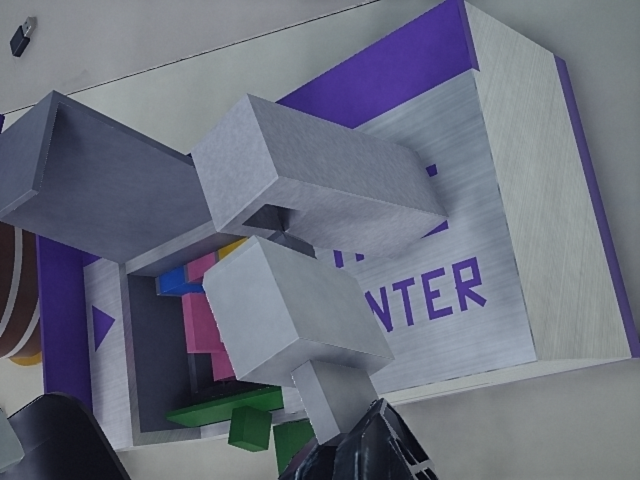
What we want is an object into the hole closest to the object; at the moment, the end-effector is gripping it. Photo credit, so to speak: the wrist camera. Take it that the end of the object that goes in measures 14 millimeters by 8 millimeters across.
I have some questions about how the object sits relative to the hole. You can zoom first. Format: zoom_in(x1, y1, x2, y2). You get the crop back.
zoom_in(110, 120, 390, 400)
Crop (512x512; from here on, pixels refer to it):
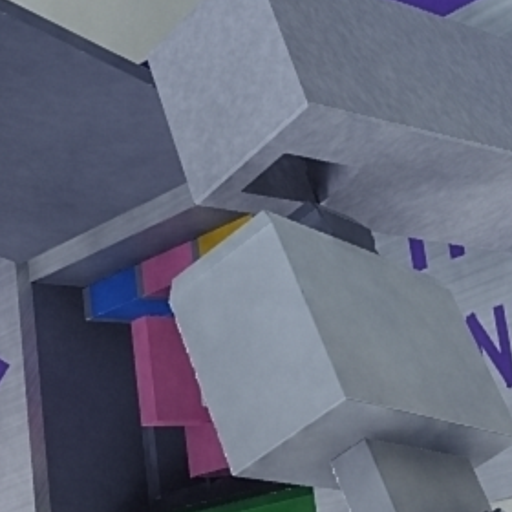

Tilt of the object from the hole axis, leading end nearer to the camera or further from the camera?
further

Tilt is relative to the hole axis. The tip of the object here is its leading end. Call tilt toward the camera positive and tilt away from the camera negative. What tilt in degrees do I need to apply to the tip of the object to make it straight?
+3°

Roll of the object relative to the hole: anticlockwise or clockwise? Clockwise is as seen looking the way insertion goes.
clockwise

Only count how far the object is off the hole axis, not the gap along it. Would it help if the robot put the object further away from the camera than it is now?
No

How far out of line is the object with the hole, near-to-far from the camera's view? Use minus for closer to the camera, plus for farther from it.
+5.7 mm

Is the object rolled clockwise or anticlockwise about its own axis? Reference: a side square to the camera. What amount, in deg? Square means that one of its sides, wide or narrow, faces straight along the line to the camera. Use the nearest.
anticlockwise, 25 deg

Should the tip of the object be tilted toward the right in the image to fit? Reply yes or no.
yes

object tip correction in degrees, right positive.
3
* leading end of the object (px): (317,217)
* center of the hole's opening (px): (302,180)
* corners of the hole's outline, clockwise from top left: (239,191), (284,152), (363,168), (319,205)
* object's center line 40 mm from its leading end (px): (422,456)
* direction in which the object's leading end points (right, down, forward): [-0.38, -0.80, 0.47]
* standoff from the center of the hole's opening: 3.7 mm
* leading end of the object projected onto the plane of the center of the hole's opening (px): (309,196)
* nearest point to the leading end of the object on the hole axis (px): (310,201)
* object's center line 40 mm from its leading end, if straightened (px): (409,467)
